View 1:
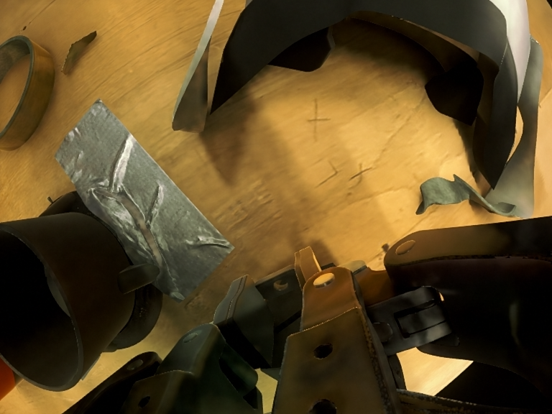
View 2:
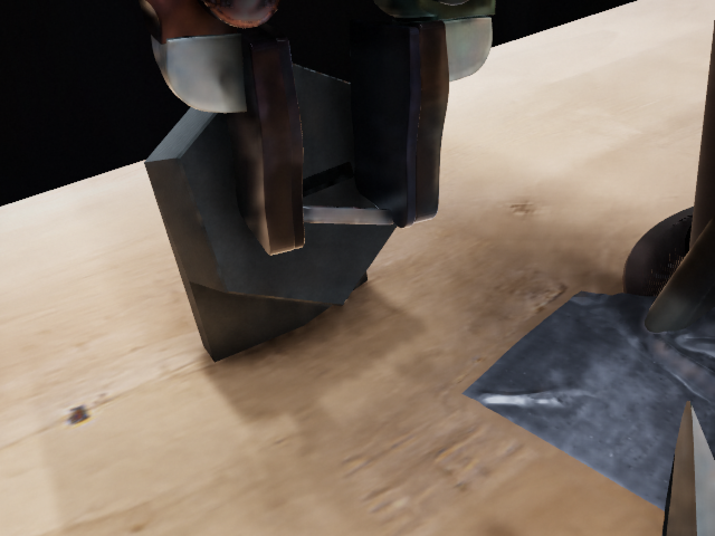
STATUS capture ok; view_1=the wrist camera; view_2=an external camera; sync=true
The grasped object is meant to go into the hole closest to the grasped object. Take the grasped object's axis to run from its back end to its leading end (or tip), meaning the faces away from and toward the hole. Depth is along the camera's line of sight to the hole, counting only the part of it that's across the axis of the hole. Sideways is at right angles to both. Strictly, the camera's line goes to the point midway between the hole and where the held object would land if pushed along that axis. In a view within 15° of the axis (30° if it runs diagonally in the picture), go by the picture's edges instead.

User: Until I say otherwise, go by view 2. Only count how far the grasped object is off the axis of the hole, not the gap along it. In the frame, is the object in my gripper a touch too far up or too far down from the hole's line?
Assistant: down

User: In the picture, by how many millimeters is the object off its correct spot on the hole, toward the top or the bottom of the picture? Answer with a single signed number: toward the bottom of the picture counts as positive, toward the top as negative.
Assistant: +5.3 mm

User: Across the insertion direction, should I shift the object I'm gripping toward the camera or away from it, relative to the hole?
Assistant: I should shift it away from the camera.

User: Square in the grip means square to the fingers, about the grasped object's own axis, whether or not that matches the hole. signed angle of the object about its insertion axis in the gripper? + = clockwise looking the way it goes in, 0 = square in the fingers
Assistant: +13.3°

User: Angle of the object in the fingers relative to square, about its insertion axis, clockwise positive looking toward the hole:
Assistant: +13.3°

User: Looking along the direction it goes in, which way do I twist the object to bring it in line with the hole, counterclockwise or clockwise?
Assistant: Twist it 21.9° counterclockwise.

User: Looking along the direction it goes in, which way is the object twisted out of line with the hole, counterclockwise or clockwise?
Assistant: It's twisted 21.9° clockwise out of line.
